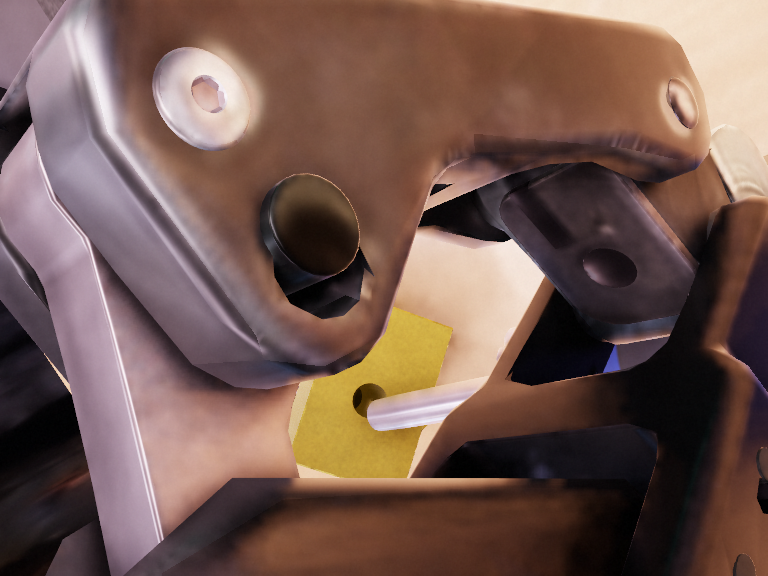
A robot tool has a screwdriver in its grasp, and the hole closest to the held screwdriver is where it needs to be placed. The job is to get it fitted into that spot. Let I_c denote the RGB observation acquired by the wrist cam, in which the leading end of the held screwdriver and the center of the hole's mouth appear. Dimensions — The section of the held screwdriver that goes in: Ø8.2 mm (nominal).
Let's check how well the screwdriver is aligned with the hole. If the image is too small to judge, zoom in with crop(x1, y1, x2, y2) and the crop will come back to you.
crop(320, 360, 460, 500)
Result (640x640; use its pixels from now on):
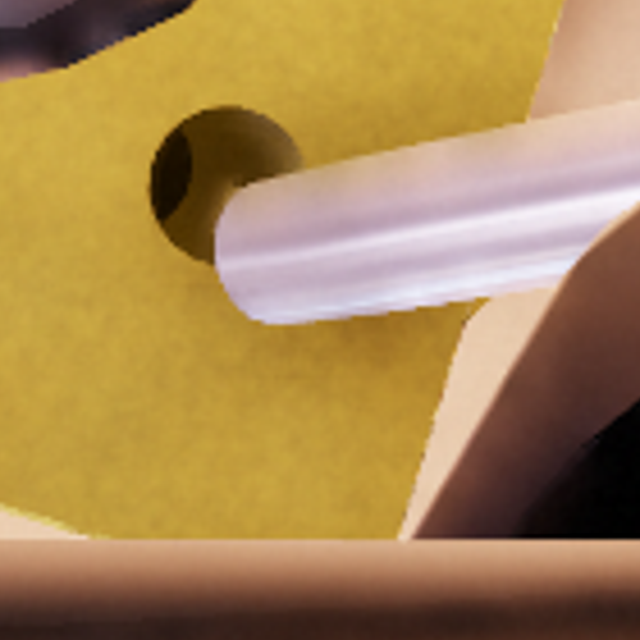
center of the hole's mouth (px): (228, 186)
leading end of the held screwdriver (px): (271, 252)
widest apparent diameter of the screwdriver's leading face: 146 px
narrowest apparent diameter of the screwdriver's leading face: 114 px
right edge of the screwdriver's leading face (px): (329, 255)
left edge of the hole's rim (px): (148, 187)
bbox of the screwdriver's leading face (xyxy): [213, 180, 329, 324]
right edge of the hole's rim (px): (308, 185)
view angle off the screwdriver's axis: 38°
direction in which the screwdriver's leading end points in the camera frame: [-0.61, 0.23, 0.76]
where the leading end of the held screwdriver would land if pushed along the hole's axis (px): (228, 240)

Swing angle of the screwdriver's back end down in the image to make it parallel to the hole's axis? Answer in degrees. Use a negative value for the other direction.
9

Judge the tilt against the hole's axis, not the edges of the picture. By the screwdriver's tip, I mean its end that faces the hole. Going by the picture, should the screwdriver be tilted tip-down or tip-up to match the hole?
tip-up

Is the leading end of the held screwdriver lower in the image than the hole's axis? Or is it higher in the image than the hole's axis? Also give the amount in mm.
3.0 mm lower

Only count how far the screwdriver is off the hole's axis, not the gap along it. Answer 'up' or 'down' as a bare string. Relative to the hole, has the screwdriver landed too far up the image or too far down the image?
down

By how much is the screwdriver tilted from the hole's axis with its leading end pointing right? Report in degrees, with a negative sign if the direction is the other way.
-25

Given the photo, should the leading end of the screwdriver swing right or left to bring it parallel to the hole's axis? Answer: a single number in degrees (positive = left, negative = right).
-25

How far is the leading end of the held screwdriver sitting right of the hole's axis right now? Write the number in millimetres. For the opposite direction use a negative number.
0.0
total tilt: 27°
